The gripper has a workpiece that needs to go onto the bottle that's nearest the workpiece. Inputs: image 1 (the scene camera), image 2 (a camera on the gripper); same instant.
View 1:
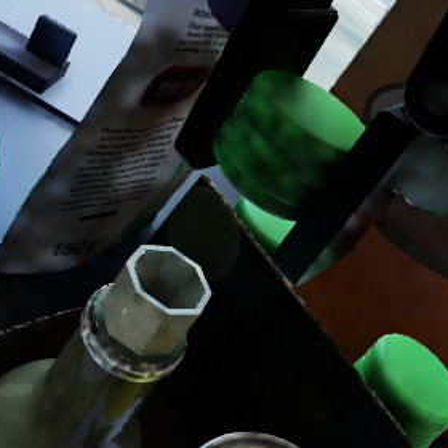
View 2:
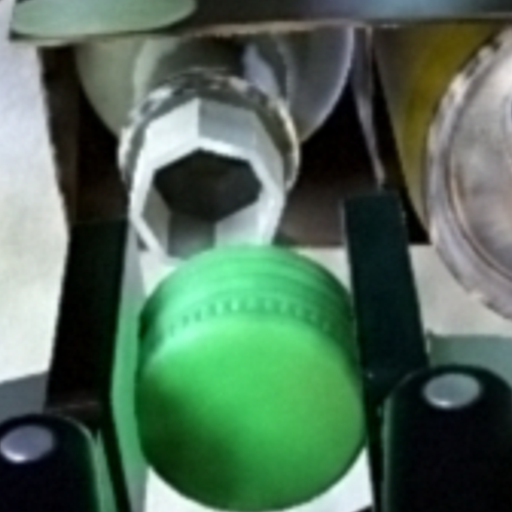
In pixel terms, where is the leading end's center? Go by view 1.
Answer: (268, 178)

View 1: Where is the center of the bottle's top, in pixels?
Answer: (170, 278)

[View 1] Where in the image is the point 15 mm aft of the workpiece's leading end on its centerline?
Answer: (311, 118)

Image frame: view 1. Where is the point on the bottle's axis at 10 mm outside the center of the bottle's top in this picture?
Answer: (192, 247)

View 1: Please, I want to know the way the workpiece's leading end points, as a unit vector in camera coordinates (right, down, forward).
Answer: [-0.50, 0.74, 0.45]

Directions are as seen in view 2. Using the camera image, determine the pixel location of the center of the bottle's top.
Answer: (206, 207)

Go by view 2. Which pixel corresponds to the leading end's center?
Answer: (250, 339)

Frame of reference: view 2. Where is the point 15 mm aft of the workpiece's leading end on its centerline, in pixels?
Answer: (252, 412)

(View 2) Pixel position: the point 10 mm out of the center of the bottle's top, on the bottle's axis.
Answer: (205, 241)

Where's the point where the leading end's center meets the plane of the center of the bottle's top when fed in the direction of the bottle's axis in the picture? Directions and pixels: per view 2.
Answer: (247, 206)

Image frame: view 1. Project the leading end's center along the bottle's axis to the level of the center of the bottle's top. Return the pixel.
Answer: (184, 296)

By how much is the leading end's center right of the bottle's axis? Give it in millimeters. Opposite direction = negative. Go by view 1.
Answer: 4.7

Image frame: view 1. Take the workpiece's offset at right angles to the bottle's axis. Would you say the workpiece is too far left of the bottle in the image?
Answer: No

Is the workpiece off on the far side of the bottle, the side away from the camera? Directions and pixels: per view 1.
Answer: No

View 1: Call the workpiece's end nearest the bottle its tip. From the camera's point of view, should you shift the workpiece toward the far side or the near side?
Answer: The far side

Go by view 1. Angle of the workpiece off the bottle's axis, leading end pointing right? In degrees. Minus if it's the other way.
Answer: 0

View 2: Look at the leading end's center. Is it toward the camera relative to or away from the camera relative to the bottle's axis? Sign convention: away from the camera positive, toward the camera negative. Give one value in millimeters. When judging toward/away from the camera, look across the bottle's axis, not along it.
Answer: -0.1

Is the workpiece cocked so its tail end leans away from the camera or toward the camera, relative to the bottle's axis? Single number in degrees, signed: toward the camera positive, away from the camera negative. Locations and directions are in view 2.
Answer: 0
